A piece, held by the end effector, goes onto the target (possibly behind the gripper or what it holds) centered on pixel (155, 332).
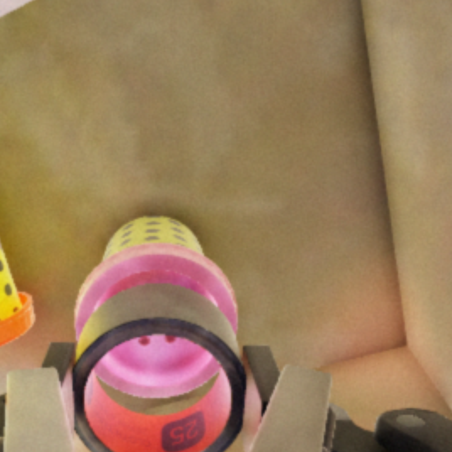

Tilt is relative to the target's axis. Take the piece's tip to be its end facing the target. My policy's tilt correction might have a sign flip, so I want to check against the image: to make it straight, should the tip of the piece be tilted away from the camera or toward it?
The tip should be tilted toward the camera.

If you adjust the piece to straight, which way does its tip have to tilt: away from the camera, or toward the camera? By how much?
Toward the camera, 5 degrees

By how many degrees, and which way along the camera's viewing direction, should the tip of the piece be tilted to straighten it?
5° toward the camera
